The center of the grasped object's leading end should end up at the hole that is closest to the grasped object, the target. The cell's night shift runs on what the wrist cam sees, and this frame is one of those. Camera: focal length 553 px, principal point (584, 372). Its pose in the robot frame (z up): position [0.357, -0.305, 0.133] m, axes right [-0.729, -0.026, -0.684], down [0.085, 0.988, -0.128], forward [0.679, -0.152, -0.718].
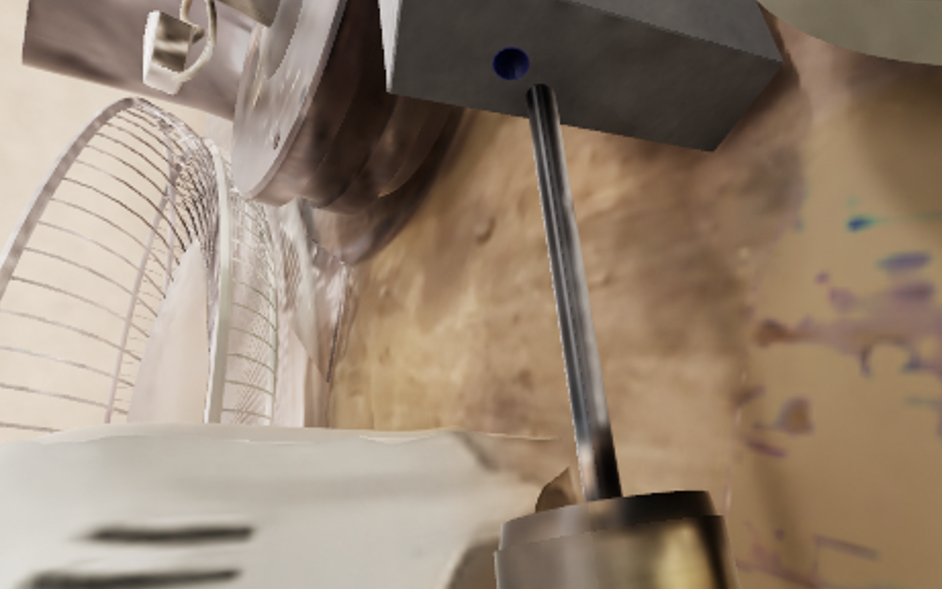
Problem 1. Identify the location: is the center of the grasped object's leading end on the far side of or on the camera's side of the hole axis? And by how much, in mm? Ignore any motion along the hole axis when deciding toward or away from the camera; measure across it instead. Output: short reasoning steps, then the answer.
Leading end at (539, 93), hole at (511, 64)
Gap along the axis ≈ 5.4 mm
Pushed straight in, it lands at (535, 75)
Its miss has a component of 16.7 px away from the camera
Scale that way ≈ 3.92 px/mm
Offset = 16.7 / 3.92 = 4.3 mm
Final answer: Far side, 4.3 mm
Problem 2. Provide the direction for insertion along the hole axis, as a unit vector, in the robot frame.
[0.30, -0.95, 0.00]
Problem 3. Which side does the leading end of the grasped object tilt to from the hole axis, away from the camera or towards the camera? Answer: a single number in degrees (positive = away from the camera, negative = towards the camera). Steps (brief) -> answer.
If it were straight, the grasped object would be seen about 42° from end-on
It's seen about 44° from end-on
Its rear end leans 44 - 42 = 2° away from the camera, so its leading end points towards the camera
Final answer: -2
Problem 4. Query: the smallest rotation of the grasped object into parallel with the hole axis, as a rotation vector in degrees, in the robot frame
[-1, 0, 3]
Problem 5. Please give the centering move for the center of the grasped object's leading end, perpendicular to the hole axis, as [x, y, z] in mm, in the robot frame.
[1.0, 0.3, 6.3]
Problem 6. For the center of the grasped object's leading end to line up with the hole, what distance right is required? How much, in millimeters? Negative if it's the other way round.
-4.8
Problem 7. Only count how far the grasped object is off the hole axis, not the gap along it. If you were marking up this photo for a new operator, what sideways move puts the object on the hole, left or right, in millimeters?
Left, 4.8 mm
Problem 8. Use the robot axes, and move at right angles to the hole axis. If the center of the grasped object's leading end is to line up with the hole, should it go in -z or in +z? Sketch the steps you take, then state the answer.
Move right ≈ -4.8 mm, along [-0.74, -0.23, -0.63]
Move away from the camera ≈ -4.2 mm, along [0.60, 0.19, -0.77]
z: -4.8 × -0.63 + -4.2 × -0.77 = 6.3 mm
Final answer: +z
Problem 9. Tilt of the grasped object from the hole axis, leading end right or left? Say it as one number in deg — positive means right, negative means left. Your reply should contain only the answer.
3
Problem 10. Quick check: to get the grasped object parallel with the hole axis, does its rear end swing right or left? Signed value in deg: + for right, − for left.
3
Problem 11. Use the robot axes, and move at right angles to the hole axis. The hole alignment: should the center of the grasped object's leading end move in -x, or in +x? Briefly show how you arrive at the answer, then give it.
Move right ≈ -4.8 mm, along [-0.74, -0.23, -0.63]
Move away from the camera ≈ -4.2 mm, along [0.60, 0.19, -0.77]
x: -4.8 × -0.74 + -4.2 × 0.6 = 1.0 mm
Final answer: +x
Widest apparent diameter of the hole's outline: 35 px
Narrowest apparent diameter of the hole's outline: 30 px
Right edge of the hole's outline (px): (528, 60)
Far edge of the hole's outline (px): (514, 78)
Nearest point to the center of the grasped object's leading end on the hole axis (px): (514, 82)
